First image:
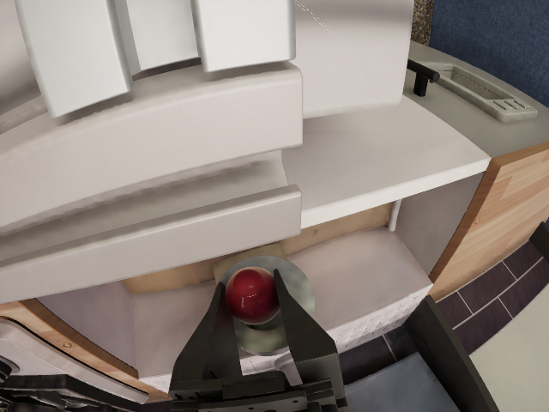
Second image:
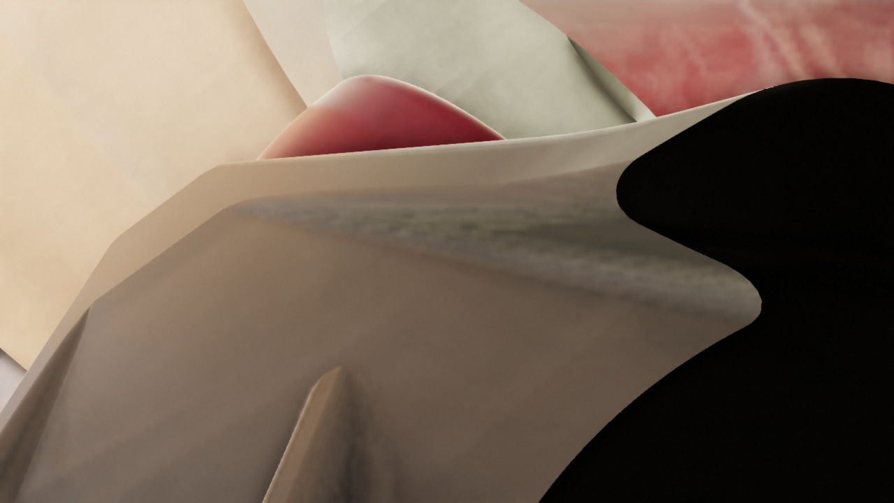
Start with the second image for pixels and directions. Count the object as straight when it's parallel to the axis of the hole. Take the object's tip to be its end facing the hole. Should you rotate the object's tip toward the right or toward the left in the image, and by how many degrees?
Toward the right, 1.6°
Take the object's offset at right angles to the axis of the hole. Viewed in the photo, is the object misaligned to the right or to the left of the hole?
Right
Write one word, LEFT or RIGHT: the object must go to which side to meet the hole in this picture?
LEFT
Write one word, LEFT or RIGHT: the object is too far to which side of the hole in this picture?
RIGHT
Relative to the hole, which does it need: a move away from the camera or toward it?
toward
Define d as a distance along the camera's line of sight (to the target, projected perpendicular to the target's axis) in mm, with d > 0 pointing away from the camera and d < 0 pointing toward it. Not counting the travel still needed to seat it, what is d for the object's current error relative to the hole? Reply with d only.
5.4
